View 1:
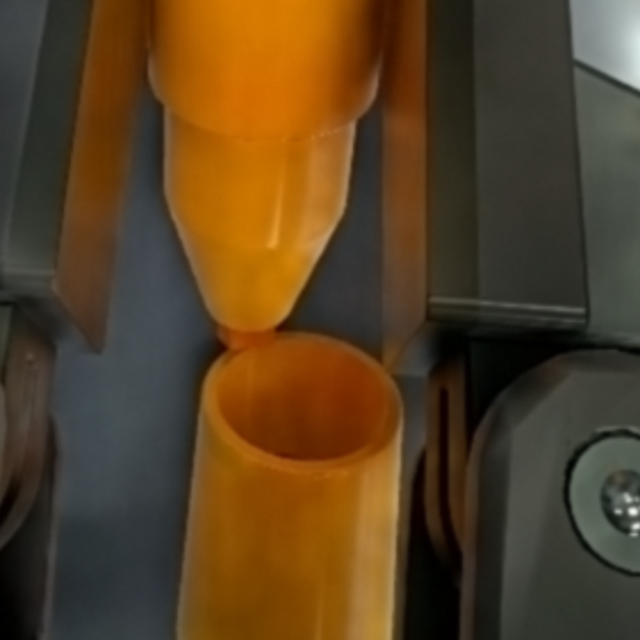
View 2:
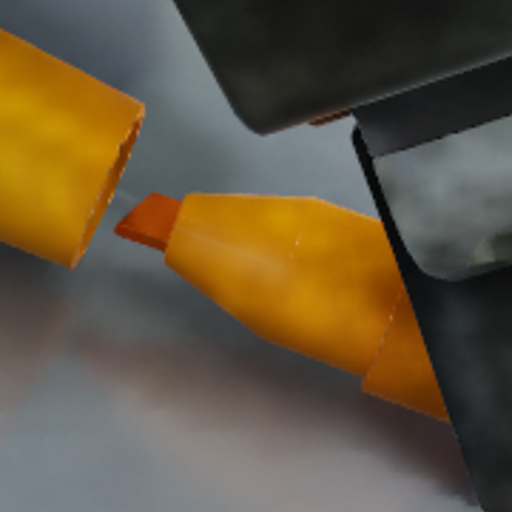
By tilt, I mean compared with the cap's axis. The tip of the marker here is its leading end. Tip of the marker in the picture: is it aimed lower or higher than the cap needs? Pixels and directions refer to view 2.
lower
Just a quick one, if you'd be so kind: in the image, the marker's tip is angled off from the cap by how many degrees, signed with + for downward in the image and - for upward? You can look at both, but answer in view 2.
+4.8°
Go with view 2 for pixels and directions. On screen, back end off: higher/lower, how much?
Higher, 4.8°
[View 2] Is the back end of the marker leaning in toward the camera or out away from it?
toward
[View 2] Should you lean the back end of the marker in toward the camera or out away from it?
away
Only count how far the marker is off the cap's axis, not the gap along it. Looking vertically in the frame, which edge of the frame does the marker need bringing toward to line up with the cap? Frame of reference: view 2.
The top edge
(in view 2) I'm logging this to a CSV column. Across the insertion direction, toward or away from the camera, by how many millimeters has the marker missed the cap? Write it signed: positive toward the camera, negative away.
-5.2
